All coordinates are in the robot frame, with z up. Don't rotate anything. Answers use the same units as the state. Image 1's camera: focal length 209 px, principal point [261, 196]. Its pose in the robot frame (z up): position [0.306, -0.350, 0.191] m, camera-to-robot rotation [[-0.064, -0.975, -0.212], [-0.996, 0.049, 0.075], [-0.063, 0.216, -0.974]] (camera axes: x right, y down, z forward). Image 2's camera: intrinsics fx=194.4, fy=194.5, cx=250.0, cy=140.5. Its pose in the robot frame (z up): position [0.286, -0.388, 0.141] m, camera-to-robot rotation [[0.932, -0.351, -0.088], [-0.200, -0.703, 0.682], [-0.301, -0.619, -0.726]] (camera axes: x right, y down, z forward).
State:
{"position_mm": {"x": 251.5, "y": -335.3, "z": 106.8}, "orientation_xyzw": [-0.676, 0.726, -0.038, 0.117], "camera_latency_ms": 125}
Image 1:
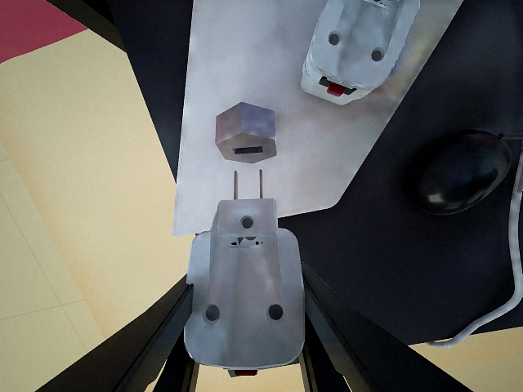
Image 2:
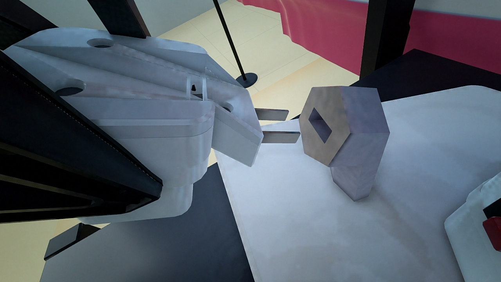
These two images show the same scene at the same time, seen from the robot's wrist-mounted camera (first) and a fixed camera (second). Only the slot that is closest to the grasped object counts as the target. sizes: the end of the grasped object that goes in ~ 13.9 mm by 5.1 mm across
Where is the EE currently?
{"x": 251.5, "y": -335.3, "z": 106.8}

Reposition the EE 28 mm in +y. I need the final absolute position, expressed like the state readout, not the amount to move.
{"x": 251.5, "y": -307.3, "z": 106.8}

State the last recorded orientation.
[-0.676, 0.726, -0.038, 0.117]
